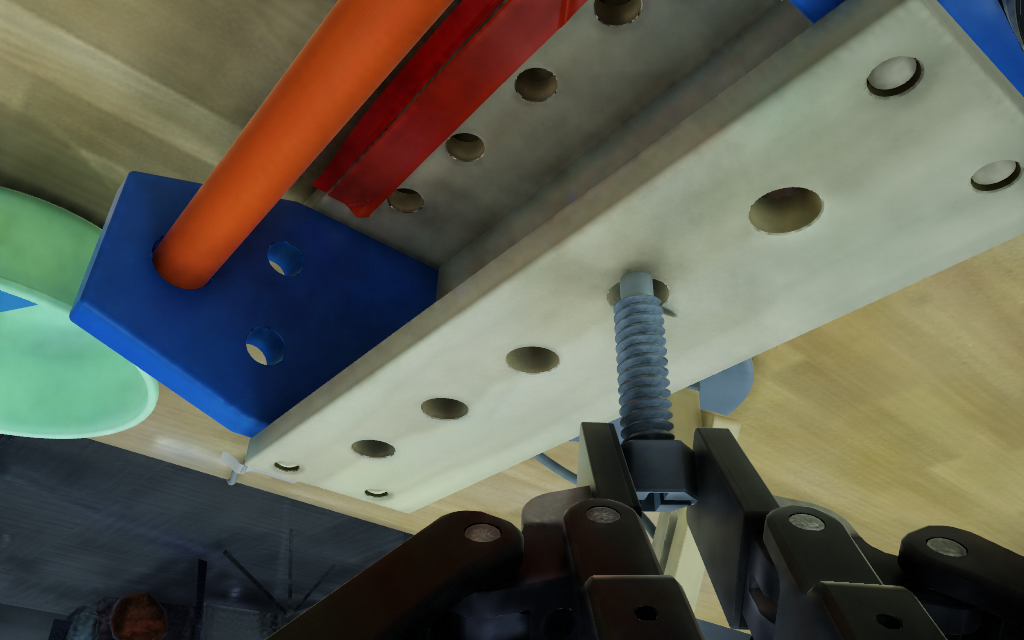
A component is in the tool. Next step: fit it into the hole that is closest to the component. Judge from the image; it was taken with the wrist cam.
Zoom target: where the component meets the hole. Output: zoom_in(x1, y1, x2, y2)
zoom_in(490, 170, 810, 490)
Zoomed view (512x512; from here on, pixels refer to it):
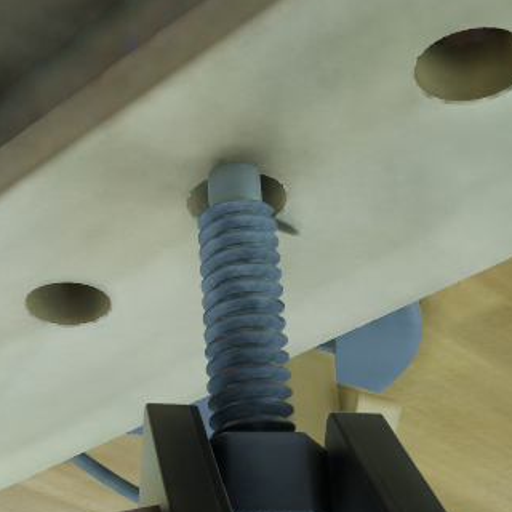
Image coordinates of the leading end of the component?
(233, 172)
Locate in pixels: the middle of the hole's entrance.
(237, 201)
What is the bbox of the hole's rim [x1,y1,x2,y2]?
[189, 173, 287, 228]
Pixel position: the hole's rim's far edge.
(239, 228)
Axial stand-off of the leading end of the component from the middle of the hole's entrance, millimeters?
1 mm
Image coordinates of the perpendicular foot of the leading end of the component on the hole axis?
(238, 208)
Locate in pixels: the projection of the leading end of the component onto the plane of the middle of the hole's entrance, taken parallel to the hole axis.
(232, 165)
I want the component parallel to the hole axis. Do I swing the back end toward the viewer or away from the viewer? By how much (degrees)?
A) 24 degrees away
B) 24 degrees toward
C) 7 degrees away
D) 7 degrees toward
D
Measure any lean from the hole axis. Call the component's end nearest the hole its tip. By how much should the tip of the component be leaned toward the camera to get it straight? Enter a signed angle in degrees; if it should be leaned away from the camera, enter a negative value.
-7°
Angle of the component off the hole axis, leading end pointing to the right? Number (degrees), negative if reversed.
0
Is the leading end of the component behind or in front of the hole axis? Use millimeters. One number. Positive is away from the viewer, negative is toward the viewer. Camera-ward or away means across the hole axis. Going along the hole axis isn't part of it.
-9
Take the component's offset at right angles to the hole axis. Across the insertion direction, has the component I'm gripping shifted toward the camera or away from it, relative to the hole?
It has shifted toward the camera.
